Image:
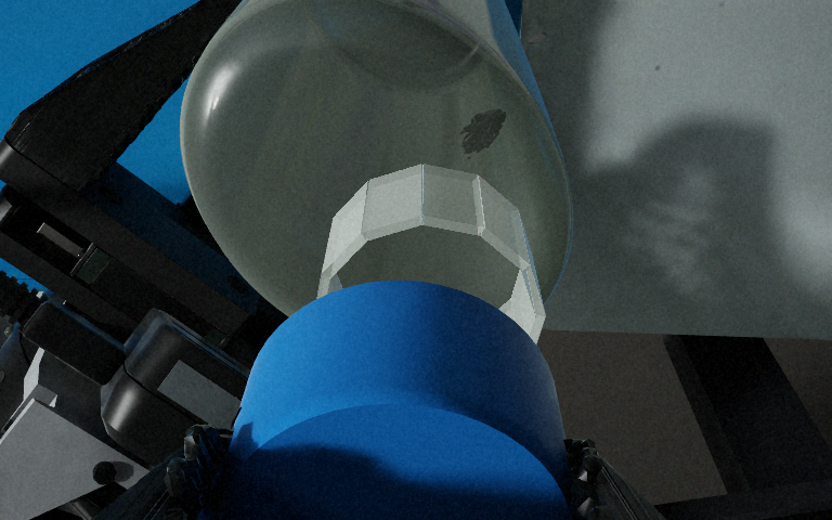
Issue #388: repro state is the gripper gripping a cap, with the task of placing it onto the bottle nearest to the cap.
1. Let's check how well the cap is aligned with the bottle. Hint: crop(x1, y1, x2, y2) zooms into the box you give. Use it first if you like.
crop(220, 80, 660, 520)
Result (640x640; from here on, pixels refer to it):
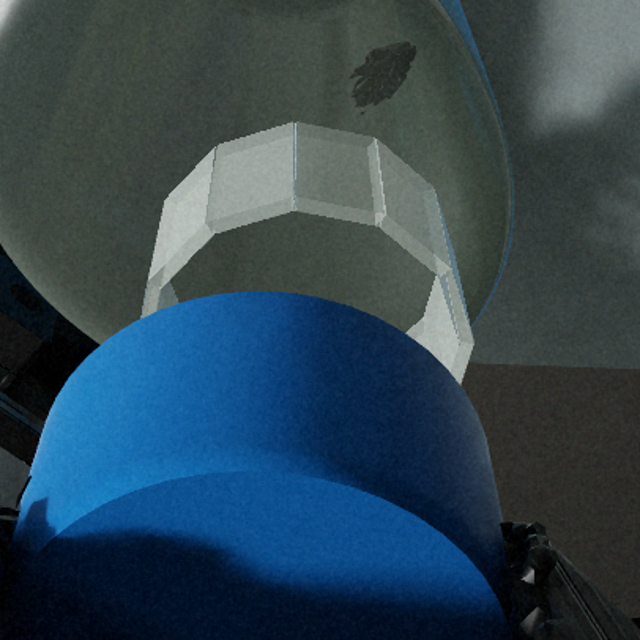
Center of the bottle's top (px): (303, 350)
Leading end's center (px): (264, 489)
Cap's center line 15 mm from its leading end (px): (258, 615)
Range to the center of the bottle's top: 12.6 cm
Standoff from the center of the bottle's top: 19 mm
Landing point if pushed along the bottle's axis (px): (268, 366)
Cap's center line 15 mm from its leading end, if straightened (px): (260, 617)
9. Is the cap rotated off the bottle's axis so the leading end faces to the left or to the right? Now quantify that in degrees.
0°
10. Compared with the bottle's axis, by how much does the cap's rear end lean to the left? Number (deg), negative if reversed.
0
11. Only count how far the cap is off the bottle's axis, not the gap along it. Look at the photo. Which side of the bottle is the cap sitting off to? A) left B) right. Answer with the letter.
A
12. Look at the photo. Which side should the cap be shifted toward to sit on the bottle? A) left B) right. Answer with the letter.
B
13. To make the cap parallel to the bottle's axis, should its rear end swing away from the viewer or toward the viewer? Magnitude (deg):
0°
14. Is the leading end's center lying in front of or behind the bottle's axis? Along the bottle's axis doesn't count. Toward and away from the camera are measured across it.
Behind
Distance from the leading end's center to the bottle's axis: 4 mm
